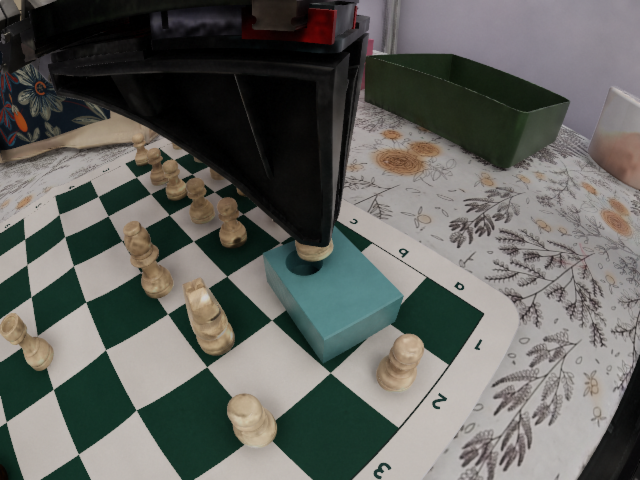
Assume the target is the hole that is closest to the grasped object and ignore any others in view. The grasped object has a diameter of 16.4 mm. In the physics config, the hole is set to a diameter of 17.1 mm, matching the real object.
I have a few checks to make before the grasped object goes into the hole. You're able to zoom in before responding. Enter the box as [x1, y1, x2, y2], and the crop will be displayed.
[250, 210, 370, 330]
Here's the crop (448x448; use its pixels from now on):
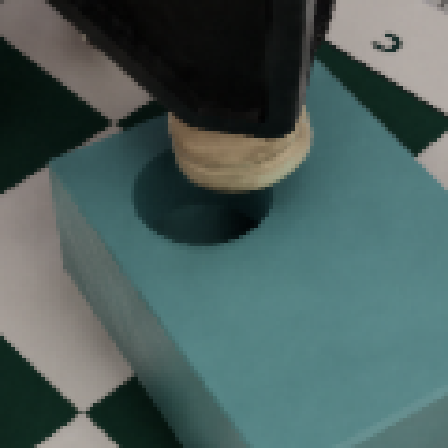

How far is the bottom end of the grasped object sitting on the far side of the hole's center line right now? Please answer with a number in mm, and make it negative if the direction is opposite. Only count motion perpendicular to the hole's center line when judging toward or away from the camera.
2.5

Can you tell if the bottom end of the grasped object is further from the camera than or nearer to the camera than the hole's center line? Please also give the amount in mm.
2.5 mm further
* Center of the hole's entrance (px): (202, 192)
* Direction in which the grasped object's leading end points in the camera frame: [0.16, 0.74, 0.65]
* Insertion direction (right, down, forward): [-0.01, 0.74, 0.68]
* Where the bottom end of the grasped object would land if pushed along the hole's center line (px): (243, 176)
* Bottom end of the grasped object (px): (243, 145)

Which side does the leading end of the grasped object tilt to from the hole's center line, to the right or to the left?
Right

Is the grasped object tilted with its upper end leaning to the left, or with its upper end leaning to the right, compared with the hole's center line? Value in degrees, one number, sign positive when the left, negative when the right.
10.0
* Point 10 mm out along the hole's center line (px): (201, 132)
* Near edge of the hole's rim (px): (202, 245)

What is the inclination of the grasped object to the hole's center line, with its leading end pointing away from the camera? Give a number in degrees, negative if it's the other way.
-2.0
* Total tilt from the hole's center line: 10.2°
